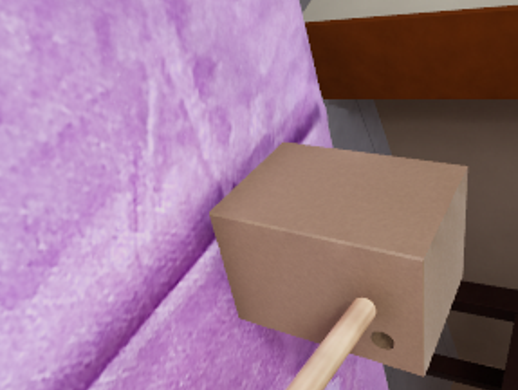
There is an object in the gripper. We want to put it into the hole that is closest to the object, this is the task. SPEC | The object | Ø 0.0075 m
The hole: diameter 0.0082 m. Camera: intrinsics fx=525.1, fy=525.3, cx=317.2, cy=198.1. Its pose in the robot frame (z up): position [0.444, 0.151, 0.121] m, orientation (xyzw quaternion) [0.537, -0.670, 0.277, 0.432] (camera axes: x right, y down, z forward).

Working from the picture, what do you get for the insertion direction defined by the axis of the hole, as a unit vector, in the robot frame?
[0.30, -0.96, 0.00]
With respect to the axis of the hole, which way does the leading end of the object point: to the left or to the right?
right
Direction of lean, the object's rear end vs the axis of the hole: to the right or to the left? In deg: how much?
5° left
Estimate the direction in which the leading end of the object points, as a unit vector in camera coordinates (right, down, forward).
[0.48, -0.40, 0.78]
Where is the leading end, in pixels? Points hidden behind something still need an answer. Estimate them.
(365, 307)
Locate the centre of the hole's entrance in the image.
(382, 340)
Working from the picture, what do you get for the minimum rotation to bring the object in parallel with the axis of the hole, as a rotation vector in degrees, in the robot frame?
[1, 0, 9]
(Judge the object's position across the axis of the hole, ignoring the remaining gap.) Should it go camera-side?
No.
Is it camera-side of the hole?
Yes.
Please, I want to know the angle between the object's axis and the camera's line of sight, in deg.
44
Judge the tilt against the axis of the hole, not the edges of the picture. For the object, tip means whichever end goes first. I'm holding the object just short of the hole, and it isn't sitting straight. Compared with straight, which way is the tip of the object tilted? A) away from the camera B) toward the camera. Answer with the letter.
A
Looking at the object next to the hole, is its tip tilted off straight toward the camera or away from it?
Its tip is tilted off away from the camera.
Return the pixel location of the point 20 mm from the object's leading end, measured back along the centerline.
(335, 347)
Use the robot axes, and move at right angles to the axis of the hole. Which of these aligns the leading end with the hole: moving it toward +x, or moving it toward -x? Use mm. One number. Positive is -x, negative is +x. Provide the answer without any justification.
18.0
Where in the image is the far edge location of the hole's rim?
(378, 347)
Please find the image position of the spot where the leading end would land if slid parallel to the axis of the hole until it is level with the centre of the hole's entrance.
(370, 297)
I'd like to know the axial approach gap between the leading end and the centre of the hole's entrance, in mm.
4.3
